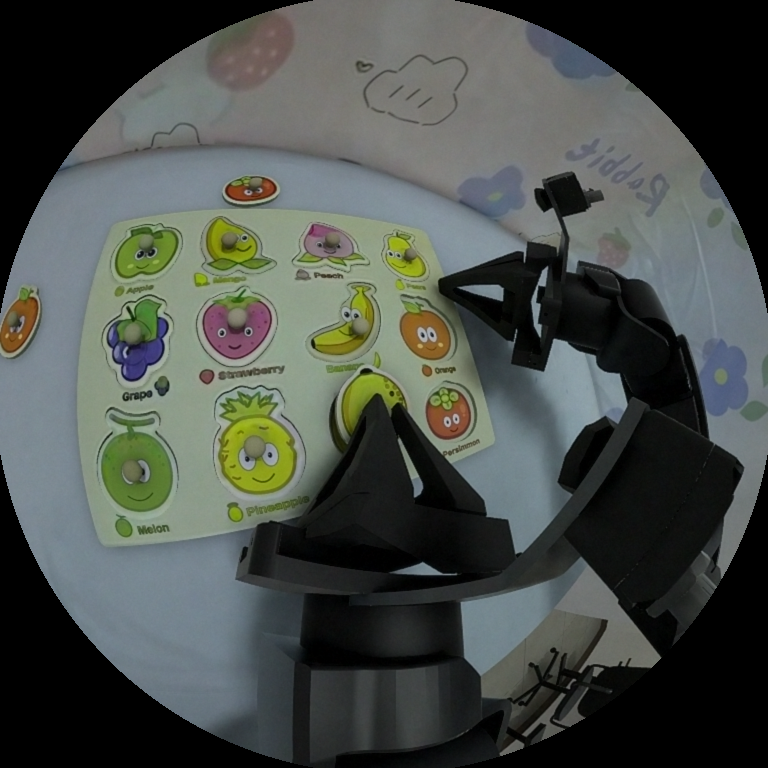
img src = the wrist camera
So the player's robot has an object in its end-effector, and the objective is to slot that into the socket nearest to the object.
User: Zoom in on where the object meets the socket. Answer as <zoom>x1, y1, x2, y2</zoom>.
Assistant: <zoom>290, 310, 470, 490</zoom>
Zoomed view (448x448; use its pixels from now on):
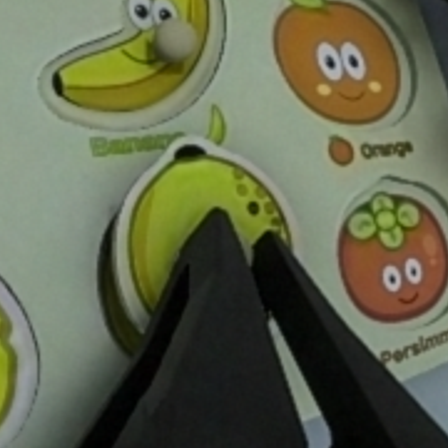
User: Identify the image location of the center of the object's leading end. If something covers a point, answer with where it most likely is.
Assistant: (209, 257)
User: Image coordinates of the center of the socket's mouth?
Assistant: (192, 283)
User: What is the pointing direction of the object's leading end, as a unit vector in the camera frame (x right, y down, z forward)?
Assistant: [-0.44, 0.20, 0.88]
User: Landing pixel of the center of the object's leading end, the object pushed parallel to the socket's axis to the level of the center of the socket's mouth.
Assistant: (194, 263)
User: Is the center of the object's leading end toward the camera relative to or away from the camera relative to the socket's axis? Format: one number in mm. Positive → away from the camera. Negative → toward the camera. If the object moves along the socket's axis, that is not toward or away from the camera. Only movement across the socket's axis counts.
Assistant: 3
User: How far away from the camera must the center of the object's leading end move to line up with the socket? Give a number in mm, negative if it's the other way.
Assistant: -3
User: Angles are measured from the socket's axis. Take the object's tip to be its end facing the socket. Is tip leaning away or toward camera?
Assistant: away
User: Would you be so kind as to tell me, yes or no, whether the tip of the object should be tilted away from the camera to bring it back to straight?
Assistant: No
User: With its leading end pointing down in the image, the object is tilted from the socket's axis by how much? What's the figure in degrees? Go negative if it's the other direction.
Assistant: -3
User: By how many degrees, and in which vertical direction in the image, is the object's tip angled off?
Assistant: 3° up
